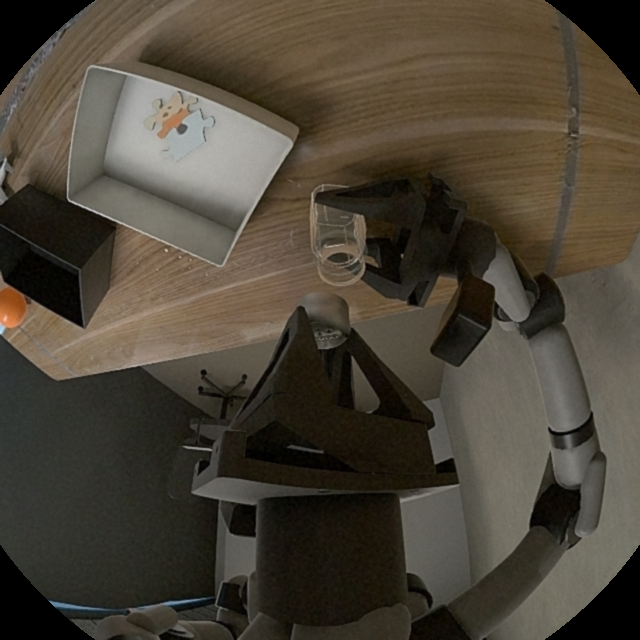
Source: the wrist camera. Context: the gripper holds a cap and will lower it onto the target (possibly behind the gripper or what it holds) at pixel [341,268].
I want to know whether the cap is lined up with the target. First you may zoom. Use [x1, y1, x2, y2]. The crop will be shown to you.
[250, 220, 390, 360]
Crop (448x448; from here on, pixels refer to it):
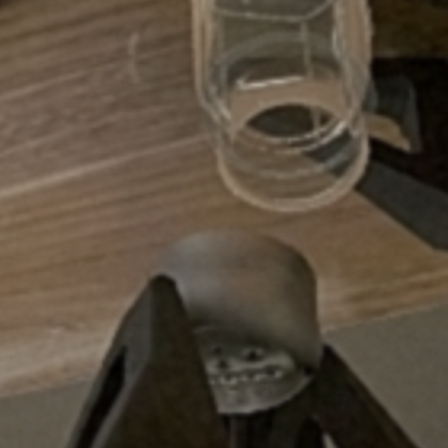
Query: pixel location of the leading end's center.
(232, 287)
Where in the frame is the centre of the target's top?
(293, 155)
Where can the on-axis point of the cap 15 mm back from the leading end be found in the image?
(229, 349)
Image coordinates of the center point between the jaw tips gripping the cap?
(229, 330)
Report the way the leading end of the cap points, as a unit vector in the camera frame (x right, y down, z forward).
[0.04, -0.79, 0.62]
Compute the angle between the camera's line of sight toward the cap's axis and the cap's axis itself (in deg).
50 degrees
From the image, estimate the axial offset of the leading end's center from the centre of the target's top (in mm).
18.0 mm
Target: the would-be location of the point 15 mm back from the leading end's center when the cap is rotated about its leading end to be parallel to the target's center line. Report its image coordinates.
(233, 346)
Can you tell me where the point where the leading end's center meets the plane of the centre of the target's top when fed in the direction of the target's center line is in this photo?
(230, 225)
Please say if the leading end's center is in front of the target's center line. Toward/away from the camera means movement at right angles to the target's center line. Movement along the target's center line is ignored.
No
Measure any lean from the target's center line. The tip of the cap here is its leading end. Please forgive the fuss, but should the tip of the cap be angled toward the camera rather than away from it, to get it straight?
No
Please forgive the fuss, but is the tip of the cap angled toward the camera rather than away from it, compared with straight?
Yes
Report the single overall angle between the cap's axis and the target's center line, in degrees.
4 degrees
